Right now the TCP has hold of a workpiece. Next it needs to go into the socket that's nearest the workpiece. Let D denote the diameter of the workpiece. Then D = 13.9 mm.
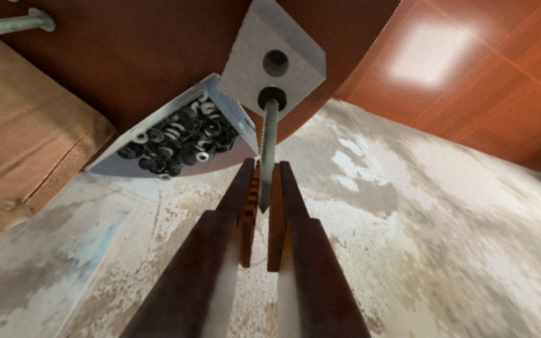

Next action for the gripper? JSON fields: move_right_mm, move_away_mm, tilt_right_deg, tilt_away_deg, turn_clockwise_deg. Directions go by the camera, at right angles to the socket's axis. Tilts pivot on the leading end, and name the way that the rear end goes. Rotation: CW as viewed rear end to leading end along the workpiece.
{"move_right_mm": -1.6, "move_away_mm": 3.0, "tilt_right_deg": -5, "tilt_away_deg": -7, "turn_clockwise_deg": 0}
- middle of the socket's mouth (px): (275, 64)
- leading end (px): (272, 92)
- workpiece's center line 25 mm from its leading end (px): (269, 137)
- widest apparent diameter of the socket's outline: 28 px
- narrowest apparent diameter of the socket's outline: 26 px
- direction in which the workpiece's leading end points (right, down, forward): [0.07, -0.94, 0.34]
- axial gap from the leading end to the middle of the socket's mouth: 27.4 mm
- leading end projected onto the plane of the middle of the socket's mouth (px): (279, 59)
